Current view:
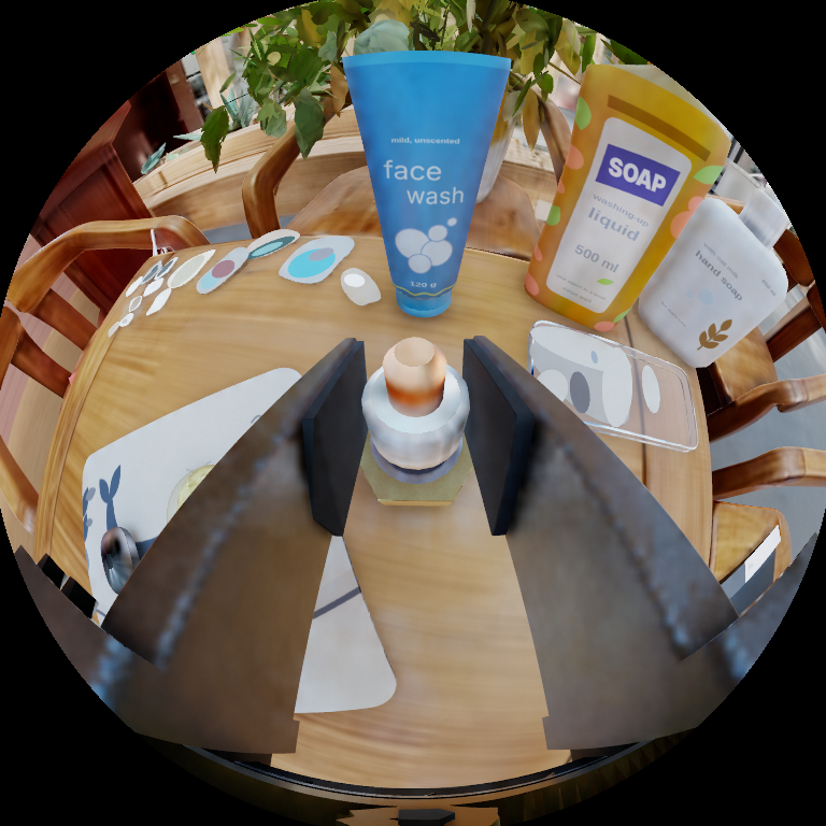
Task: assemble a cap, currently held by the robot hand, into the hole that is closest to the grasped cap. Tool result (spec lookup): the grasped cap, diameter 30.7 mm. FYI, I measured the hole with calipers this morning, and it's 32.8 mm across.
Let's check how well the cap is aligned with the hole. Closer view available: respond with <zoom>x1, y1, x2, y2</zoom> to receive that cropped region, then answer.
<zoom>340, 260, 610, 530</zoom>
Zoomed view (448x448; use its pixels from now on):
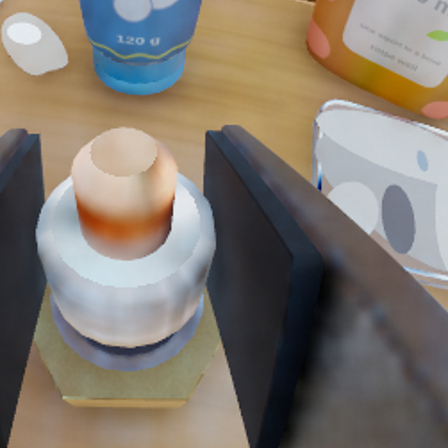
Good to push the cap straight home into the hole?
No. Tilt the cap's back end 9° toward the viewer, pivoting on its leading end. Move the cap 5 mm away from the viewer. Then push it straight in.
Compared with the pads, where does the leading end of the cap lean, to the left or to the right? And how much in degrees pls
1° right
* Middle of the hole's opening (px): (127, 294)
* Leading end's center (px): (127, 274)
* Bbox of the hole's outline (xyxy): [65, 238, 188, 355]
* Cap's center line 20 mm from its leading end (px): (125, 217)
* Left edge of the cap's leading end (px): (50, 276)
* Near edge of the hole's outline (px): (129, 356)
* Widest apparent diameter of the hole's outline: 123 px
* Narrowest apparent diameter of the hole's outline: 117 px
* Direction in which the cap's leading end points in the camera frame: [0.03, 0.51, 0.86]
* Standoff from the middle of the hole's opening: 31 mm
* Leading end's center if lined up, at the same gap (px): (125, 250)
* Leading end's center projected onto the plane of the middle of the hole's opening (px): (128, 313)
